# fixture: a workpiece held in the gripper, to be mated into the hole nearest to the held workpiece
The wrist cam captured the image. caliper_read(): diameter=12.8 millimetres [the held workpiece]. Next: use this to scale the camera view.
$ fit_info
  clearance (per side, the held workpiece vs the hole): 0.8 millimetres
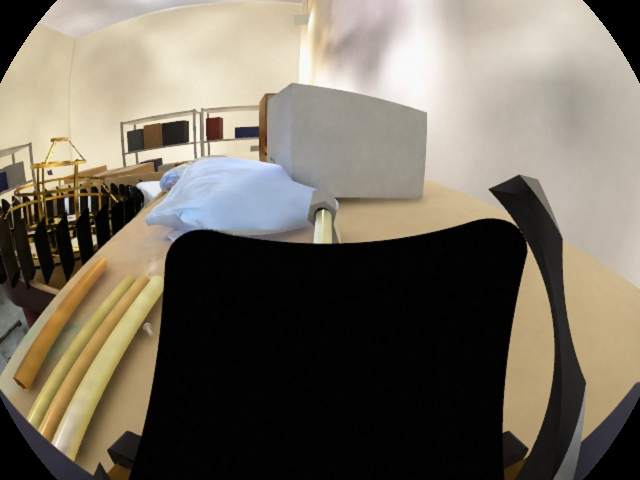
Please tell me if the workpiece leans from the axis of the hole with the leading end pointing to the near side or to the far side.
near side
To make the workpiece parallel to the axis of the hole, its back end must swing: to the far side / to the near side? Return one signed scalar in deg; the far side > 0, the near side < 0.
-9
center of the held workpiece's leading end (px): (323, 216)
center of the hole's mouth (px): (321, 215)
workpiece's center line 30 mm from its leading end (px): (322, 236)
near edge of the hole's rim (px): (322, 207)
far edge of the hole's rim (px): (321, 223)
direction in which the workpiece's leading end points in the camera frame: [0.03, -0.55, 0.83]
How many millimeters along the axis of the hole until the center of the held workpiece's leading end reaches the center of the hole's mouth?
Unclear at this size: roughly 0 to 20 mm. A closer look would settle it.
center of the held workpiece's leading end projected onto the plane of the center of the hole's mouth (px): (323, 215)
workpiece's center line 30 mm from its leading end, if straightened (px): (323, 230)
